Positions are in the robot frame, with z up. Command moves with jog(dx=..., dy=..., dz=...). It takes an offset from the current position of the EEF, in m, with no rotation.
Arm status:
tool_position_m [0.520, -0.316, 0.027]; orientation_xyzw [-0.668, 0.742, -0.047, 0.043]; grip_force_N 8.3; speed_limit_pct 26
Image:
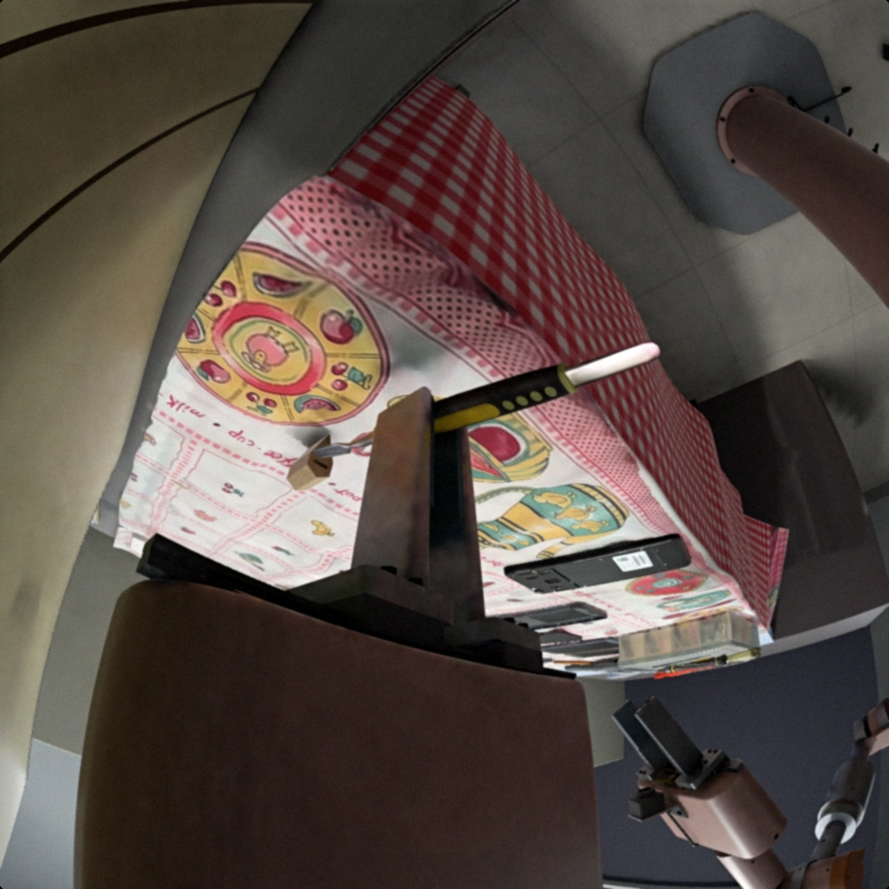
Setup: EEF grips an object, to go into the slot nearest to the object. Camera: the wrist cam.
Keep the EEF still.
jog(dx=0.000, dy=0.000, dz=0.000)
